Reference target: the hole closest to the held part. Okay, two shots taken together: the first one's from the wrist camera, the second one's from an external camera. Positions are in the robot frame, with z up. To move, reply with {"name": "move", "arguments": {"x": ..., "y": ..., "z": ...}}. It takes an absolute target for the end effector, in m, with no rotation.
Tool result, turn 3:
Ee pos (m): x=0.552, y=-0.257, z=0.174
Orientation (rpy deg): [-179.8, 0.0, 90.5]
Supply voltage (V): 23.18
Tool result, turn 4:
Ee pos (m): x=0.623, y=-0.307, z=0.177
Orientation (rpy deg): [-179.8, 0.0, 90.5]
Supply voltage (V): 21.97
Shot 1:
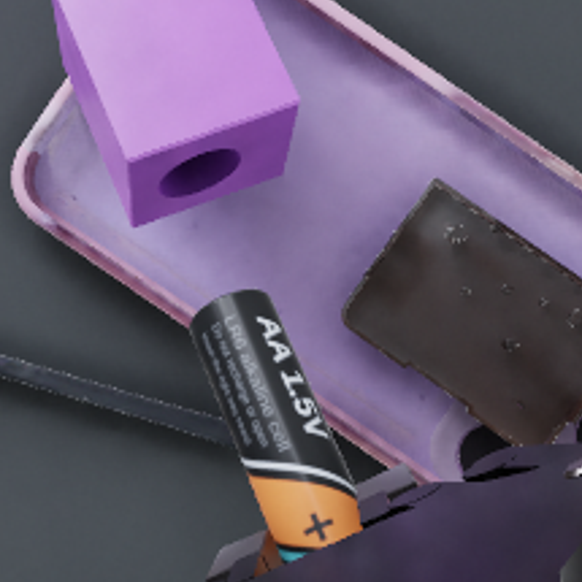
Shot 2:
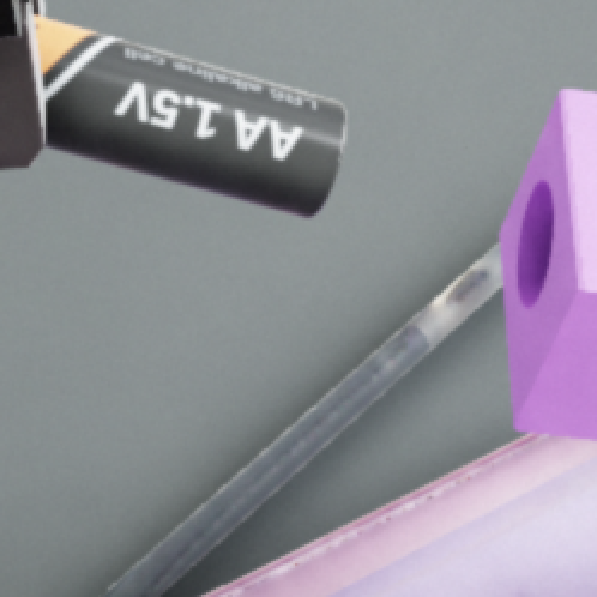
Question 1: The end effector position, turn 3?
x=0.552, y=-0.257, z=0.174
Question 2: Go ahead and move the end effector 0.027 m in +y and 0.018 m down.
{"name": "move", "arguments": {"x": 0.623, "y": -0.280, "z": 0.159}}
